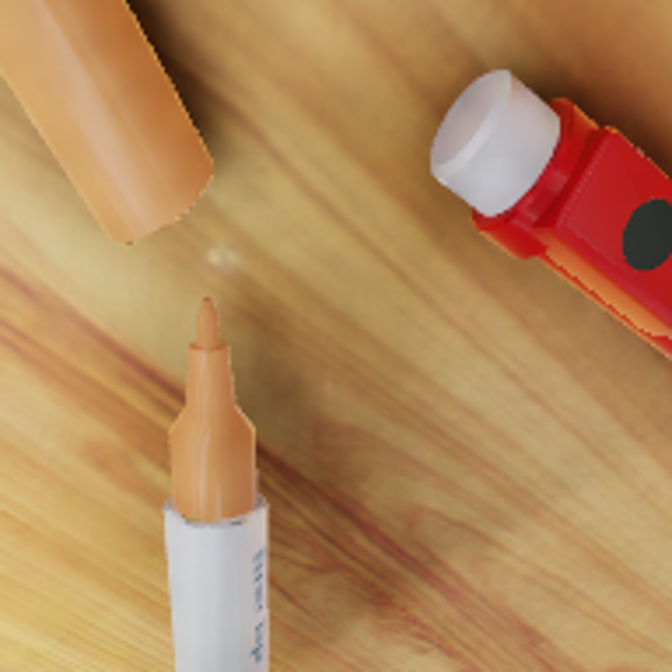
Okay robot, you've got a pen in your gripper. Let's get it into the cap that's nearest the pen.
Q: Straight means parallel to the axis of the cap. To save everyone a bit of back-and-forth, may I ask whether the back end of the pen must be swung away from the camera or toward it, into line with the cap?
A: Away
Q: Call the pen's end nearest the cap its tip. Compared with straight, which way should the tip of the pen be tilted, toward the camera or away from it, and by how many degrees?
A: Toward the camera, 9°
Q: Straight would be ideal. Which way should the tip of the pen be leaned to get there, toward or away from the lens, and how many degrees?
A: Toward the lens, 9°
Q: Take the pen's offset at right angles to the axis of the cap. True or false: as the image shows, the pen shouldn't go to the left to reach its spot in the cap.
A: True
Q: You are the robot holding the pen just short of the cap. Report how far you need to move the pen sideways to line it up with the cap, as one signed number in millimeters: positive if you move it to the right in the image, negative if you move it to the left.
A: +1.1 mm
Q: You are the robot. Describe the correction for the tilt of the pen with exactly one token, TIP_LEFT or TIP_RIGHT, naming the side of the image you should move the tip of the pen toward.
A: TIP_LEFT
